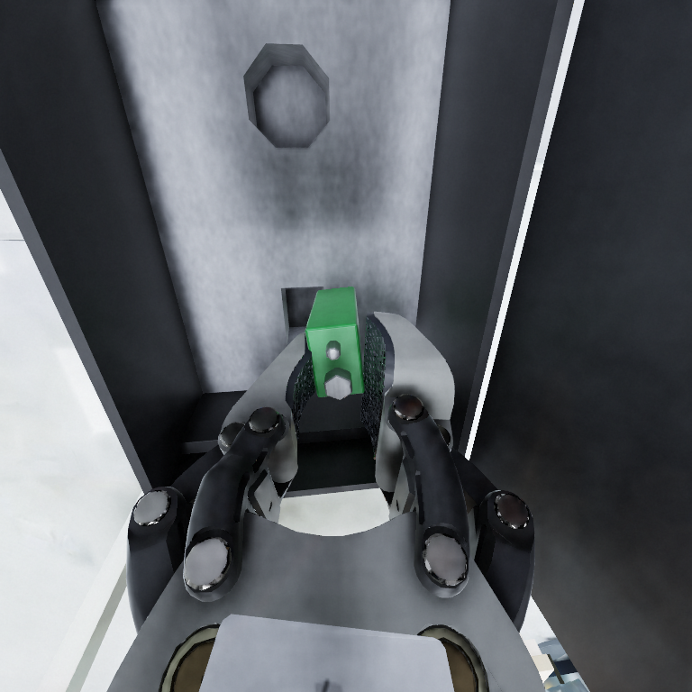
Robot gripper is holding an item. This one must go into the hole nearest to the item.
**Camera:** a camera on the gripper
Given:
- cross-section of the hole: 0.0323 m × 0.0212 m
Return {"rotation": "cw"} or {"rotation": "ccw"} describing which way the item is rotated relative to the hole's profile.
{"rotation": "ccw"}
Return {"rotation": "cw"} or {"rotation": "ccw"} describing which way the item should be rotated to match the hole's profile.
{"rotation": "cw"}
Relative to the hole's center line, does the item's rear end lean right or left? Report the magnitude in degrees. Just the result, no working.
7° left
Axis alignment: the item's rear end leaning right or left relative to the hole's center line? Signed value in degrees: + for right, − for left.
-7
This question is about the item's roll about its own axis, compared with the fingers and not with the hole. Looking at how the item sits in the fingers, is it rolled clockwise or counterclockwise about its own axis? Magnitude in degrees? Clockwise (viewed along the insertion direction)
7° counterclockwise
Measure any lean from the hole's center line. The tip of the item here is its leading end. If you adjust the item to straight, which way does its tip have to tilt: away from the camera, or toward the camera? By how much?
Toward the camera, 2 degrees
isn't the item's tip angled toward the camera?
no
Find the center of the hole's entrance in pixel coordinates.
(304, 317)
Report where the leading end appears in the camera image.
(339, 316)
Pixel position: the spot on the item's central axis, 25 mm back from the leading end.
(338, 336)
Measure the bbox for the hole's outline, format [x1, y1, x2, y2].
[280, 286, 326, 346]
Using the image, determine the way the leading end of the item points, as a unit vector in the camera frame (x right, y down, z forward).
[0.00, -0.44, 0.90]
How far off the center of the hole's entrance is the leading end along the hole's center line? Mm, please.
3 mm
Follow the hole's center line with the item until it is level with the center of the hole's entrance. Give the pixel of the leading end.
(338, 314)
